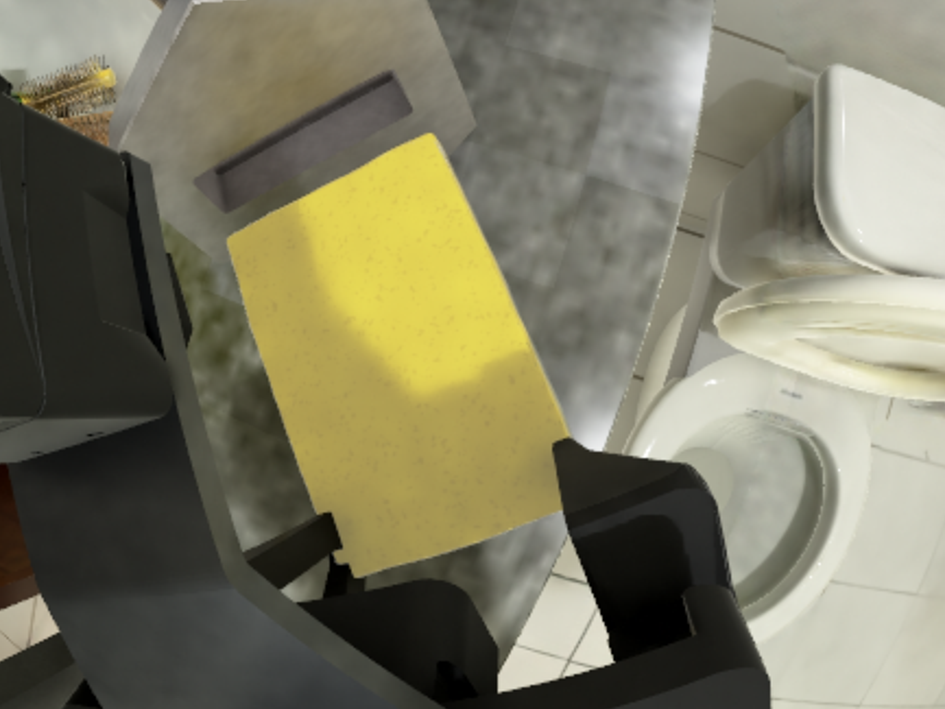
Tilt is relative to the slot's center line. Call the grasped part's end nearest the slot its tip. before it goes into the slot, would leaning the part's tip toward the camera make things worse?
yes
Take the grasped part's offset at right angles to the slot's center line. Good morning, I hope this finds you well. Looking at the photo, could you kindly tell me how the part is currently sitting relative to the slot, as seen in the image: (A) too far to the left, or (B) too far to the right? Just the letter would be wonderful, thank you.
B
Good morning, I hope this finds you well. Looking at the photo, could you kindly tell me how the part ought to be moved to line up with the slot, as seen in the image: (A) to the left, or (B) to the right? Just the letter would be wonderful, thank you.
A
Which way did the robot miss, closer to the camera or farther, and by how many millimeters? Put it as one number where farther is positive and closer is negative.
+7 mm
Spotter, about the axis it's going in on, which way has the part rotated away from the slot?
Counterclockwise
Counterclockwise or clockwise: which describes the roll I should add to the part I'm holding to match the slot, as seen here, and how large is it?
Clockwise, 4°.
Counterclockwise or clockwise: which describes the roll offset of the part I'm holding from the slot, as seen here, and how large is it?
Counterclockwise, 4°.
